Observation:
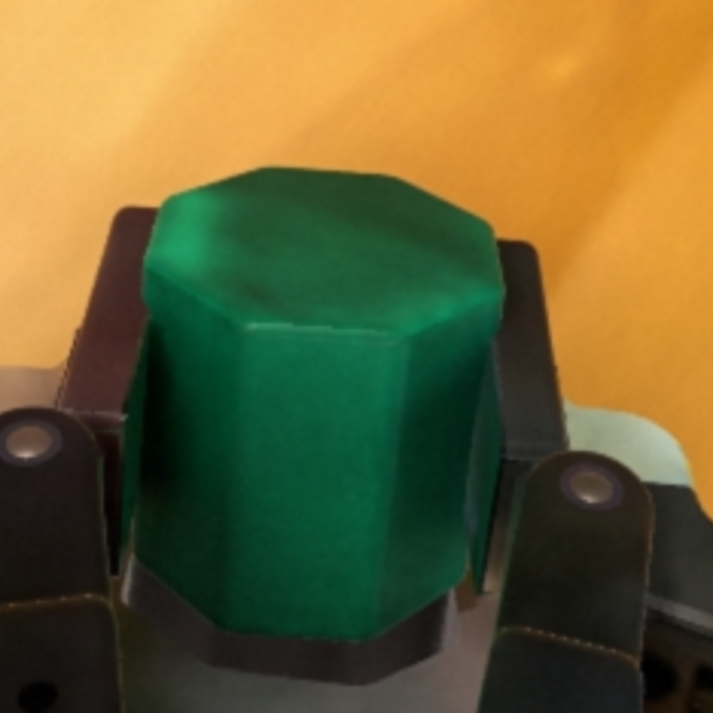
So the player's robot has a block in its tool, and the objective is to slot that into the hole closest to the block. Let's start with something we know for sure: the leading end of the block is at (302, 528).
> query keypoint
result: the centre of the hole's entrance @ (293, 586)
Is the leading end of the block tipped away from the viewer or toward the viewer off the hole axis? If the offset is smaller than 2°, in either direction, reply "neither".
away
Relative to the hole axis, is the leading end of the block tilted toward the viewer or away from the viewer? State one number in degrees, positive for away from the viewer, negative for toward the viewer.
12
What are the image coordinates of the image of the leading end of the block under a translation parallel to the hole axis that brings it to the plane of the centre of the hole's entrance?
(293, 585)
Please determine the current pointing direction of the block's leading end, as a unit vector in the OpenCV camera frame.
[-0.09, 0.94, 0.34]
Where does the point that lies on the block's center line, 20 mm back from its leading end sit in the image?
(315, 379)
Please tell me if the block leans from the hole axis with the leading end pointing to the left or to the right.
right
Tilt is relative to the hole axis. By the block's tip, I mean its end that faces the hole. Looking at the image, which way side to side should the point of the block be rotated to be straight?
Left
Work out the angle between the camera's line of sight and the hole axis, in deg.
62°
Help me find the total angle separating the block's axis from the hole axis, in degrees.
12°
